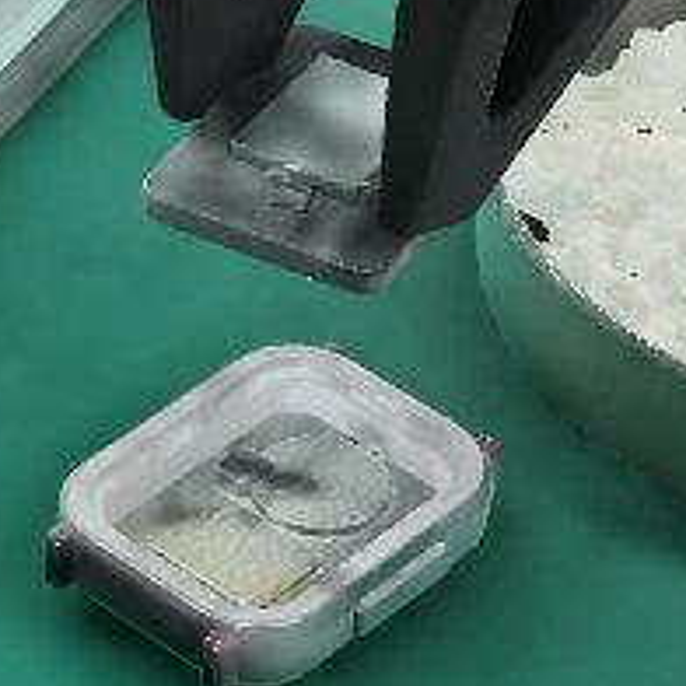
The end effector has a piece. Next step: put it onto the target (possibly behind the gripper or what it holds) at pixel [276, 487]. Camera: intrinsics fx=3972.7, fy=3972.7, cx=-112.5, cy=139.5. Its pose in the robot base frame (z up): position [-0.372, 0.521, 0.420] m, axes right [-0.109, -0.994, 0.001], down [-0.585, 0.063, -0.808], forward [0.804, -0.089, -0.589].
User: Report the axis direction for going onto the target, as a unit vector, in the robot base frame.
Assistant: [0.00, 0.00, -1.00]
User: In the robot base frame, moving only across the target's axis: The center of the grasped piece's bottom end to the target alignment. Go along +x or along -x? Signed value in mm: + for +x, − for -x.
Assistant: -15.7
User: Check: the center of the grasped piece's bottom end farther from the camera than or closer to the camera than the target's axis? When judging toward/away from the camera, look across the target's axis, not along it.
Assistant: farther
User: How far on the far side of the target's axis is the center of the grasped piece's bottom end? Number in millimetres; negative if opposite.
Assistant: 16.9
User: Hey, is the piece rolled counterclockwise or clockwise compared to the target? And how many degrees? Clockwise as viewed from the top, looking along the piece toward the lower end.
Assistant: 14° counterclockwise
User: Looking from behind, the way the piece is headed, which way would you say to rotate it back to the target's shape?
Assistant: Clockwise.
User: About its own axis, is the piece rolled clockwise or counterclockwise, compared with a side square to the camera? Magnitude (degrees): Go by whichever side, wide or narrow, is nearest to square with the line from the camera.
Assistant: 24° clockwise
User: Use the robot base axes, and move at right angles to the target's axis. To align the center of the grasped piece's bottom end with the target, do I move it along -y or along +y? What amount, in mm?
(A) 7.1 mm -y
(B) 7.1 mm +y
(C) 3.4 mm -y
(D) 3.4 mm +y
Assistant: B
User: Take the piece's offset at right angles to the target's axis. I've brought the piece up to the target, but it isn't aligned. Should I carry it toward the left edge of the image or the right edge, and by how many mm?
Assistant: The left edge, 3.1 mm
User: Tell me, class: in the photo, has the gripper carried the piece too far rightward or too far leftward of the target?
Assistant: It has carried it too far rightward.
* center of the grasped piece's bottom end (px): [330, 165]
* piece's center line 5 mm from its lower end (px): [333, 129]
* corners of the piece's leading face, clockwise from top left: [291, 39], [523, 118], [374, 303], [131, 214]
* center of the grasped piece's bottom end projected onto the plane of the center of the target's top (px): [311, 393]
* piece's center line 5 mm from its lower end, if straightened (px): [333, 128]
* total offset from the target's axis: 17.2 mm
